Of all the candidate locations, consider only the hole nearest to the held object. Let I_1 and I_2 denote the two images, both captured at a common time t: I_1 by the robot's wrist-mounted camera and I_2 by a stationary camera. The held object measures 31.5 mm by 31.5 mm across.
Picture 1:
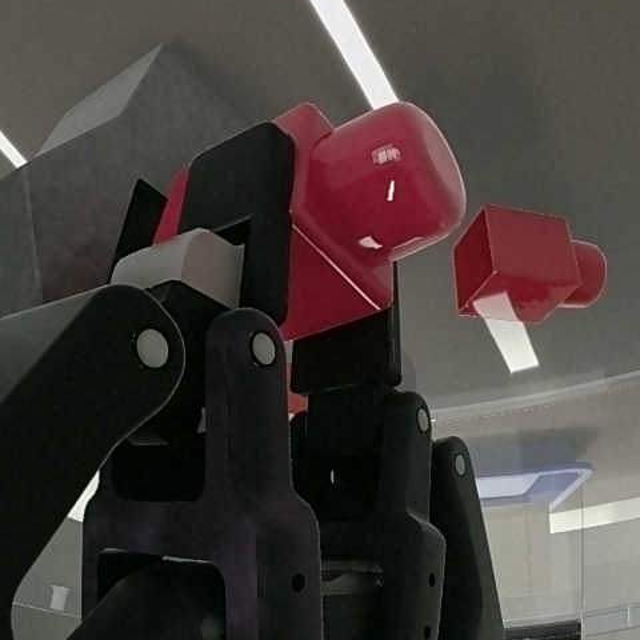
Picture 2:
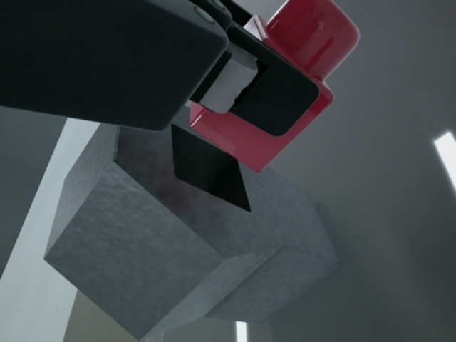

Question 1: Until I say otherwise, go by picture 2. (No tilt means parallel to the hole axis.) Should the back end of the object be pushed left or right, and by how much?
Left, 3°
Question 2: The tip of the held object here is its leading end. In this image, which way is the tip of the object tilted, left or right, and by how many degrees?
Left, 3 degrees
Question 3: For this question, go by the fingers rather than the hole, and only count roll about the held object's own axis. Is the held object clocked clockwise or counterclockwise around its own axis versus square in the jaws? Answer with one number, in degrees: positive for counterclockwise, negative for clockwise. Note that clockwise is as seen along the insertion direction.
-10
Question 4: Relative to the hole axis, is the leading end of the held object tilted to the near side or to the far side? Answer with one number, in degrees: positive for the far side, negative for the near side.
-1
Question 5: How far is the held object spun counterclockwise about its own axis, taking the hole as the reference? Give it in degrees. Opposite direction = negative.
-7
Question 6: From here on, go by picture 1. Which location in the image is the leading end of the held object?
[209, 263]
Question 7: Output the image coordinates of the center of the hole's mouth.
[174, 269]
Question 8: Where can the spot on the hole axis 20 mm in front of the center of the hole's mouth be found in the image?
[235, 246]
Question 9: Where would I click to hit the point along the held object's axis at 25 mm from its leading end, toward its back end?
[300, 224]
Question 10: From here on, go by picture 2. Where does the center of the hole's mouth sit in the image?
[210, 166]
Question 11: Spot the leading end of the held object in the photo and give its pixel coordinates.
[223, 129]
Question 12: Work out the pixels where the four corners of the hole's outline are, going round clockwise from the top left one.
[170, 122], [237, 158], [251, 213], [174, 177]
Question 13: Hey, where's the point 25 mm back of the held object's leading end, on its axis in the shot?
[268, 80]
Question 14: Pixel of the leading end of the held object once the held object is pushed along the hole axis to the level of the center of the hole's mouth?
[200, 157]
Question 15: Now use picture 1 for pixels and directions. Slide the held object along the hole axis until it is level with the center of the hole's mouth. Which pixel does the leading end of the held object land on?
[163, 280]
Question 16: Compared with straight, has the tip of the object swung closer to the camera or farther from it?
closer
